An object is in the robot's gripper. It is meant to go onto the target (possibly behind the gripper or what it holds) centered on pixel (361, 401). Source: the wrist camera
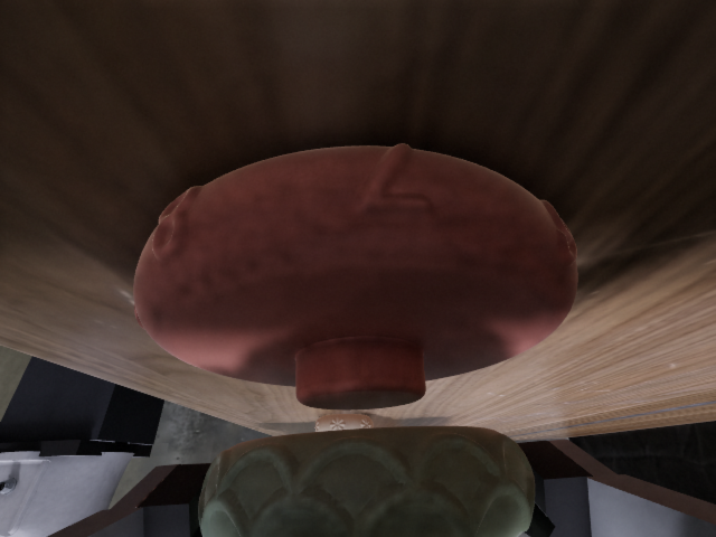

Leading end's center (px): (365, 439)
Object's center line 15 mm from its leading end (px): (369, 520)
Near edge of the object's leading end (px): (364, 425)
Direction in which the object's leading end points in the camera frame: [-0.05, -0.85, 0.52]
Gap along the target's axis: 6 mm
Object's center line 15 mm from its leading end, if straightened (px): (368, 520)
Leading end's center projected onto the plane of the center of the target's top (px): (363, 412)
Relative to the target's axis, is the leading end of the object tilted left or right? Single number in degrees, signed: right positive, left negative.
-1
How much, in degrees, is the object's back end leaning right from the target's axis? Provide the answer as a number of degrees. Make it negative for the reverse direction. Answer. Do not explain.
1
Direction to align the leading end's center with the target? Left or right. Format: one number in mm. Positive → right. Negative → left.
0
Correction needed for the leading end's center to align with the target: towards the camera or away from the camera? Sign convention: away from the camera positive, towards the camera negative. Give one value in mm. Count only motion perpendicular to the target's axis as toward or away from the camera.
-17
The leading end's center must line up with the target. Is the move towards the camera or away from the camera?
Towards
